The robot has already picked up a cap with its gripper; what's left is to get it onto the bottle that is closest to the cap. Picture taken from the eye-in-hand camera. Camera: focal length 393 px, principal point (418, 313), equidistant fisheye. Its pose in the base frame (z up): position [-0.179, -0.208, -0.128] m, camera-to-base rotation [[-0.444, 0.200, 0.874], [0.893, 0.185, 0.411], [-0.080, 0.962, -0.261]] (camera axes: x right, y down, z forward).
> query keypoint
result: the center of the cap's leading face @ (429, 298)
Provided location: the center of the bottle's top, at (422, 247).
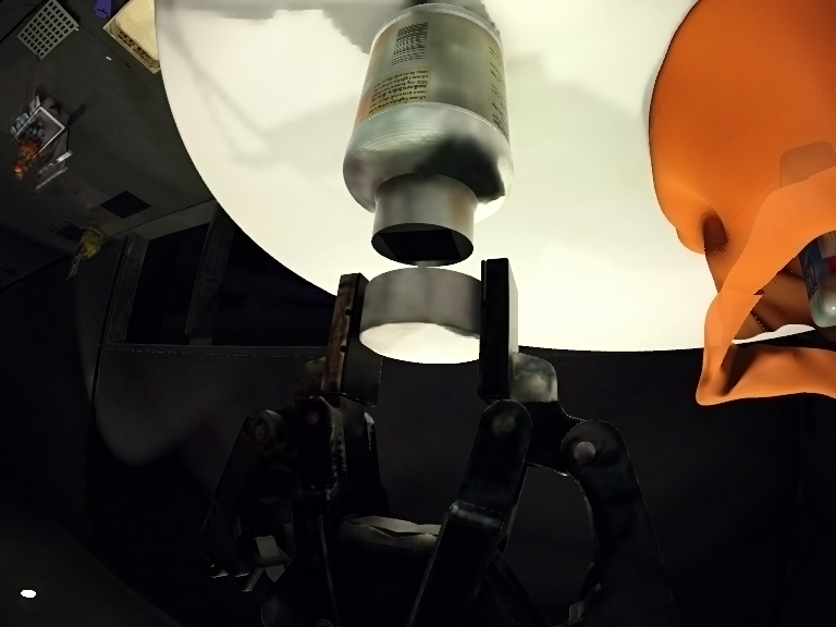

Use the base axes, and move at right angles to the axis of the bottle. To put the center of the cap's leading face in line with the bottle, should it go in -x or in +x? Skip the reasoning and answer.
-x
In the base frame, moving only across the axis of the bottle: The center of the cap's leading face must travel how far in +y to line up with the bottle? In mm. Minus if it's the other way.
-5.7
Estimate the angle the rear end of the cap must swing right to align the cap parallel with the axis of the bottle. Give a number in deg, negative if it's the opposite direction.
0
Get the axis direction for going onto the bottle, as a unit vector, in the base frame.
[0.00, 0.00, -1.00]
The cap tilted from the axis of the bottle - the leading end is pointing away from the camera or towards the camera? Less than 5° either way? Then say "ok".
Away
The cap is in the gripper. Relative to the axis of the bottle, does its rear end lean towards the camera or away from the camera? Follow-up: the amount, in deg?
Towards, 6°
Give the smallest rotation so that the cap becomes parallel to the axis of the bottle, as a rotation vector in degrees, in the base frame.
[-3, 6, 0]
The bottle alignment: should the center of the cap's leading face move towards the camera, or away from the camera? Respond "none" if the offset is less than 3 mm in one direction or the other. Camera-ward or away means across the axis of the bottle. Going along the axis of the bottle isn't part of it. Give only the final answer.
Towards
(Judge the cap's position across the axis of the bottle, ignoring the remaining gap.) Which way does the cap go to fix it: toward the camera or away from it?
Toward the camera, 6.0 mm.
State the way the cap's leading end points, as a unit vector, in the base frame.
[0.10, 0.05, -0.99]
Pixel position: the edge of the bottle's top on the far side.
(421, 266)
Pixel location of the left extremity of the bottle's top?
(370, 243)
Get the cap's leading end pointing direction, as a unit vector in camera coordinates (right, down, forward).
[0.08, -0.93, 0.37]
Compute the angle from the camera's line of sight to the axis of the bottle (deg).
65°
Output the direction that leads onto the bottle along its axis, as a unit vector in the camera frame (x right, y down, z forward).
[0.08, -0.96, 0.26]
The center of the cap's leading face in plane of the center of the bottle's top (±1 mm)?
No
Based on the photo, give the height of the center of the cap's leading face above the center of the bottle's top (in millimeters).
13.9 mm
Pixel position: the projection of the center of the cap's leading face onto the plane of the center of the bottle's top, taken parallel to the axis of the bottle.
(432, 256)
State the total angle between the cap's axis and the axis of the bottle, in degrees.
6°
